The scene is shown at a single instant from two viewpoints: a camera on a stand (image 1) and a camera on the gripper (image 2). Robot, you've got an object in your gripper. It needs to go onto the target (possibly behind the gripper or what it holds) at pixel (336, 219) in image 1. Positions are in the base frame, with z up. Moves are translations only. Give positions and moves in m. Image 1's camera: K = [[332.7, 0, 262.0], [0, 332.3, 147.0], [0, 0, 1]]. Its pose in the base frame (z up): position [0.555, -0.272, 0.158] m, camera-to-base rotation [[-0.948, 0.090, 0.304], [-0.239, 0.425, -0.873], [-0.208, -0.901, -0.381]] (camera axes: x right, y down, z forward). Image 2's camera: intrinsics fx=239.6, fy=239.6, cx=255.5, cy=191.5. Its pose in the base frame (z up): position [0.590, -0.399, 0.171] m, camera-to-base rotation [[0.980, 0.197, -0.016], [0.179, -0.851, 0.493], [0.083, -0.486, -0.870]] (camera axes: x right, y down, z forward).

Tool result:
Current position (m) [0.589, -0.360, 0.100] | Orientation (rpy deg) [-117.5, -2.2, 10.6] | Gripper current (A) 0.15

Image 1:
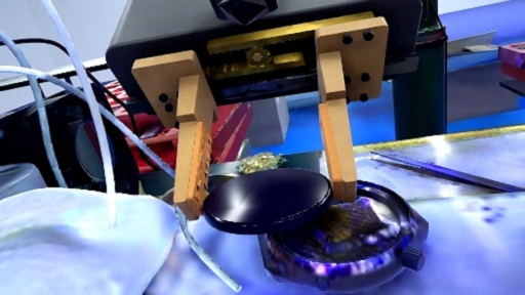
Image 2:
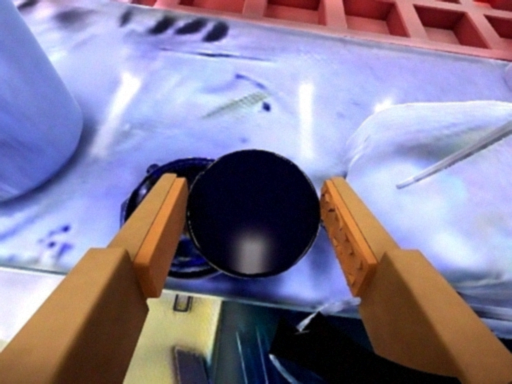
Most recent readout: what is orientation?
[-117.5, -2.2, 10.6]
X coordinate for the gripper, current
0.589
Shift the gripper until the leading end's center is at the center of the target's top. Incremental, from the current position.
[-0.022, -0.001, -0.010]
